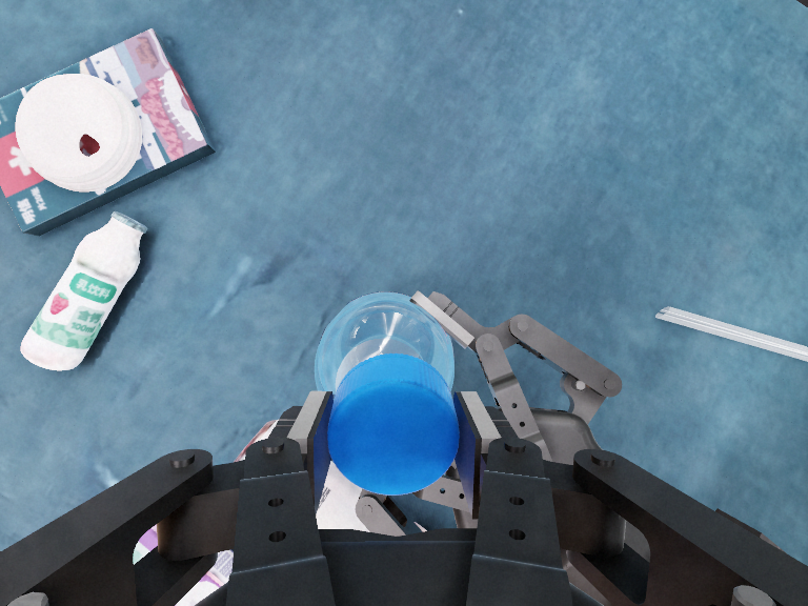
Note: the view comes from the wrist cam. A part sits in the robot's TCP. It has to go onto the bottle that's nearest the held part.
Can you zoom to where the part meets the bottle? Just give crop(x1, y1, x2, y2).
crop(280, 280, 520, 520)
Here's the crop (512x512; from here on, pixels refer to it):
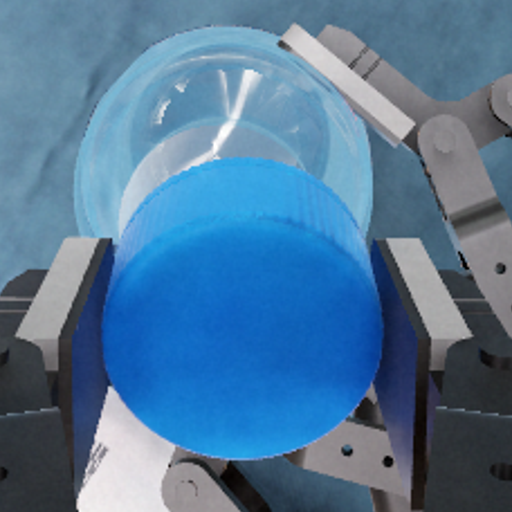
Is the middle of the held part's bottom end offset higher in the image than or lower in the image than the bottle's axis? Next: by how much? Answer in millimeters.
Lower, 6.5 mm
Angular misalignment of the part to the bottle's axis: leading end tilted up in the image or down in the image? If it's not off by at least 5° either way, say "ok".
Up
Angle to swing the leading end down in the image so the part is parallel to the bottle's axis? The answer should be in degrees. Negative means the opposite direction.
17
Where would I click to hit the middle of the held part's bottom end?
(242, 273)
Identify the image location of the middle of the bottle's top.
(219, 225)
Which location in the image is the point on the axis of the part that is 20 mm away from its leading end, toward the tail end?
(242, 345)
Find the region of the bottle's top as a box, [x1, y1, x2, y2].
[117, 125, 320, 326]
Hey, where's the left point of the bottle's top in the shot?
(117, 226)
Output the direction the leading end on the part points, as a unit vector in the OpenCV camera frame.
[-0.02, -0.29, 0.96]
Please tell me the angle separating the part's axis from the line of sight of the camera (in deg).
30°
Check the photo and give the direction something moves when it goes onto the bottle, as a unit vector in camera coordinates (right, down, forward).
[-0.03, 0.00, 1.00]
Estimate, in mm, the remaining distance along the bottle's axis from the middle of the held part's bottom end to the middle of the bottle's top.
Hard to tell when looking along the axis: roughly 0 to 16 mm. A side view would settle it.
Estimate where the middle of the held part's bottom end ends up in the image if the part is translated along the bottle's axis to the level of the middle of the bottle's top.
(242, 264)
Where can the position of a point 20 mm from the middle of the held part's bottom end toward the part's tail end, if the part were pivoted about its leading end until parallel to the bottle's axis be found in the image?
(243, 305)
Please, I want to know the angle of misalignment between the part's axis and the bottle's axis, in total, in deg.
17°
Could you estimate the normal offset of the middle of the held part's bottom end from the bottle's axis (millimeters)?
7.5 mm
